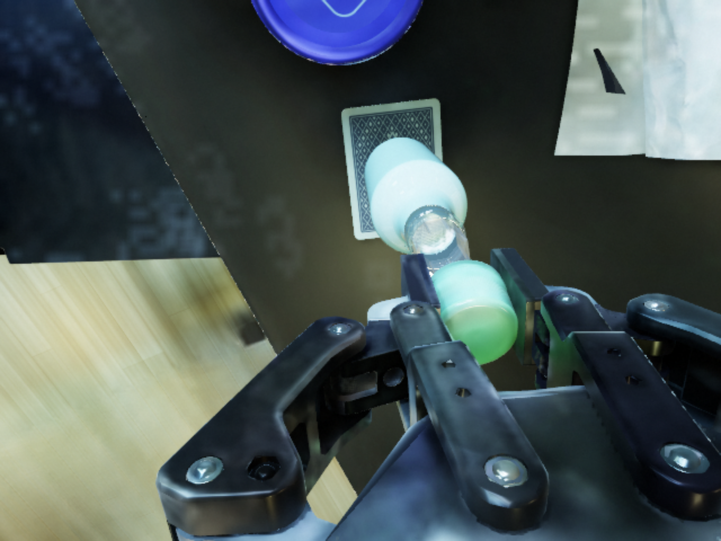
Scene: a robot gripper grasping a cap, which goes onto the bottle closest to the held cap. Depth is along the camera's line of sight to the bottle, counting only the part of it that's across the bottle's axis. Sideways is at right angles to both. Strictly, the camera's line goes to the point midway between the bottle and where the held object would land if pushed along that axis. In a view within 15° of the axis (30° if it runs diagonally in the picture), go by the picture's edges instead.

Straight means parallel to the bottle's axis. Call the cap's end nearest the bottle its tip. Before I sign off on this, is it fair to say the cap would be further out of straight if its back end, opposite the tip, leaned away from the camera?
Yes

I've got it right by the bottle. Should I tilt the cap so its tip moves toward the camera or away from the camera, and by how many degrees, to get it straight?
Tip away from the camera, 9°

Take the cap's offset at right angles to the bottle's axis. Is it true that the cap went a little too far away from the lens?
Yes

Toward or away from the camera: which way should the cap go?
Toward the camera

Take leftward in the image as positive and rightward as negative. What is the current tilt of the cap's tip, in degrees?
-6°

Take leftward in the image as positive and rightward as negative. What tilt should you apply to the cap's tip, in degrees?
6°
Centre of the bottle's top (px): [443, 254]
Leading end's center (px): [463, 294]
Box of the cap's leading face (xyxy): [422, 259, 504, 326]
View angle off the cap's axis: 37°
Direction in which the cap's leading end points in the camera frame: [-0.01, -0.53, 0.85]
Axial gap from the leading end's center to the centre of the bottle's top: 32.4 mm
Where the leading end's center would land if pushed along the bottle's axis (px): [444, 258]
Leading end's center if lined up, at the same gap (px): [461, 289]
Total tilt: 11°
